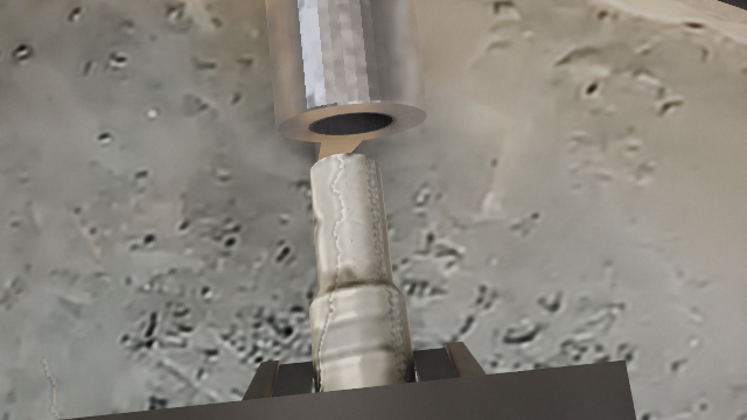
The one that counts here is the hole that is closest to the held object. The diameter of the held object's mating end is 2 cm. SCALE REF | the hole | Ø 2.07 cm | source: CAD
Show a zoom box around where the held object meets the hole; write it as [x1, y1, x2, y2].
[140, 0, 560, 420]
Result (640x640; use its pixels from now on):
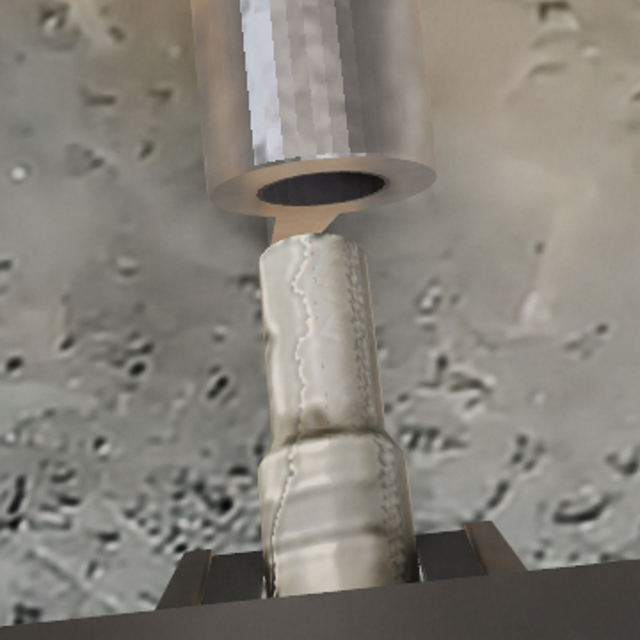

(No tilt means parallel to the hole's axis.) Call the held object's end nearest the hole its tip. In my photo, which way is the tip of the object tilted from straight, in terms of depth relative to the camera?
Away from the camera

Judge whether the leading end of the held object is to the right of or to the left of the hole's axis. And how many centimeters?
Left, 0.31 cm

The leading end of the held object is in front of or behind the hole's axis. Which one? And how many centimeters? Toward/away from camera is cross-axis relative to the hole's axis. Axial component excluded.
0.00 cm
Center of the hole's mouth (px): (323, 189)
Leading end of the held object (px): (311, 256)
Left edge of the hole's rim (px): (261, 195)
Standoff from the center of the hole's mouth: 1.13 cm
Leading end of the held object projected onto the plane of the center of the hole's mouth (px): (305, 191)
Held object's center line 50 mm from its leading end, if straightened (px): (340, 560)
